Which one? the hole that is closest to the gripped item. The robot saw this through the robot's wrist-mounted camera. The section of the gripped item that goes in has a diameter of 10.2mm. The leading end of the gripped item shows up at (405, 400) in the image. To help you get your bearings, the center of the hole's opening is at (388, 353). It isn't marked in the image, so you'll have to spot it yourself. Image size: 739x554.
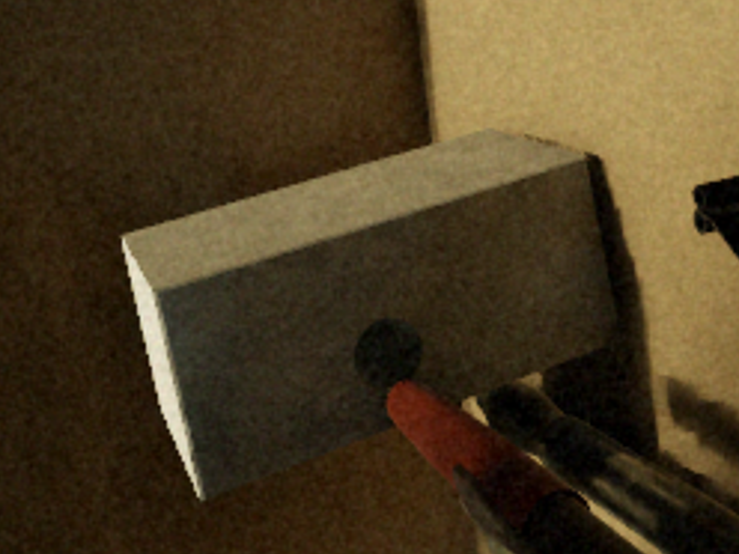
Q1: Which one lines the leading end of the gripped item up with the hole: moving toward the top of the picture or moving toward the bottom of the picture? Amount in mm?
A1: up, 6 mm
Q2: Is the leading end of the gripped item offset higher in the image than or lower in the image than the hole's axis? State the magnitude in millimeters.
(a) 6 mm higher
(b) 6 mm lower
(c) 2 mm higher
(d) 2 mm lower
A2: b
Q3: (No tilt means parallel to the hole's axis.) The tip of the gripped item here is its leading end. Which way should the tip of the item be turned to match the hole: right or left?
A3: Right
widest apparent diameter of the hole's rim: 75 px
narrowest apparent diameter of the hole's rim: 65 px
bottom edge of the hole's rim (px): (388, 389)
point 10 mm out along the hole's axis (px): (406, 369)
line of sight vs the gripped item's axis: 29°
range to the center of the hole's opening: 23.5 cm
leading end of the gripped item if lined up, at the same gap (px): (402, 366)
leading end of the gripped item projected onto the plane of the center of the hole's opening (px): (391, 386)
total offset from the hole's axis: 6 mm
